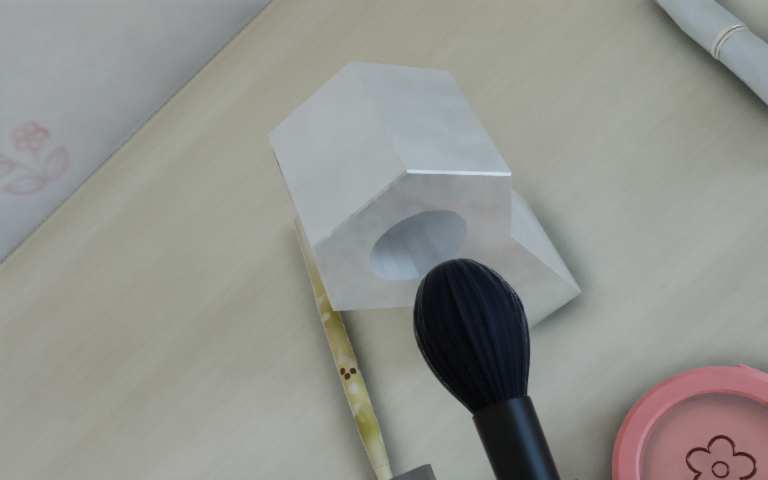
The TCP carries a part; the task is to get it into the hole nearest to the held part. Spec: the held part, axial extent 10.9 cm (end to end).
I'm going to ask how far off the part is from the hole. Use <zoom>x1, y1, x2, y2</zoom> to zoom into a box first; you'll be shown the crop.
<zoom>260, 70, 670, 480</zoom>
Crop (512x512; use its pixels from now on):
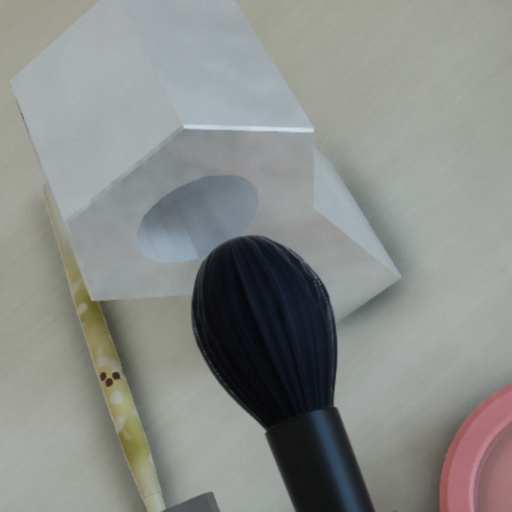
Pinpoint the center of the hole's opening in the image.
(198, 220)
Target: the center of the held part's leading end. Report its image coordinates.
(232, 242)
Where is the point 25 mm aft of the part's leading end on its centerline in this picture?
(276, 356)
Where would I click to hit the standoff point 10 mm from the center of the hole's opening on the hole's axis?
(216, 256)
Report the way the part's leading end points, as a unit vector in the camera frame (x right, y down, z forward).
[-0.31, -0.86, 0.40]
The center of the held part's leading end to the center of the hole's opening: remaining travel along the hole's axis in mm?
12.0 mm
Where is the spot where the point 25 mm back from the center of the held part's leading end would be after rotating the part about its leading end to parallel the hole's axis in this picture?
(283, 344)
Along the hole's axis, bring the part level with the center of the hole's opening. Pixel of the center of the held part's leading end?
(210, 199)
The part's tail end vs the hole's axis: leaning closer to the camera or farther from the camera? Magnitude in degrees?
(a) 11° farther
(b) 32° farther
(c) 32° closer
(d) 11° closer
a
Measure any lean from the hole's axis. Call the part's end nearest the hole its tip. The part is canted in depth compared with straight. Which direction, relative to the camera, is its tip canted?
Toward the camera
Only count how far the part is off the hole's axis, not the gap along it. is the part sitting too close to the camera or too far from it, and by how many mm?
too close to the camera, 5.2 mm
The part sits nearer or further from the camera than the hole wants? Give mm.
Nearer, 5.2 mm.
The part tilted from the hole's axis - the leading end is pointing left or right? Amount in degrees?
5° right
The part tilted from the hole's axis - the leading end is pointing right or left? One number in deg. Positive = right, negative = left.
5
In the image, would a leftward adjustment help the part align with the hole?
Yes
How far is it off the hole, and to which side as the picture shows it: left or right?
4.1 mm to the right
